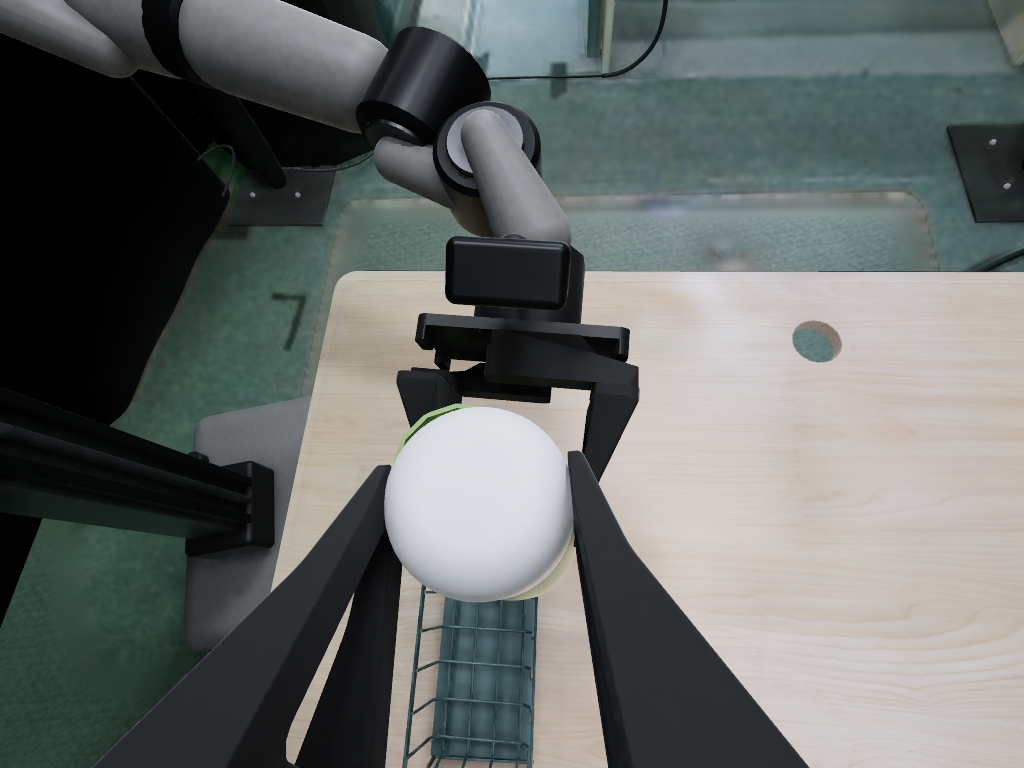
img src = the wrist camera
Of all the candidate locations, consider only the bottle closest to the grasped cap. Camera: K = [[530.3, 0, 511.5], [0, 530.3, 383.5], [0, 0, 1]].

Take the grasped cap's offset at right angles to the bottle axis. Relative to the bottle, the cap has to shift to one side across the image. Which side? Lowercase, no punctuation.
left
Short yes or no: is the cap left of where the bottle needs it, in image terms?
No
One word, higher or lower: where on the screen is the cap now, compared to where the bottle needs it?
lower
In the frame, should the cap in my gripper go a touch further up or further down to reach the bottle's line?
up
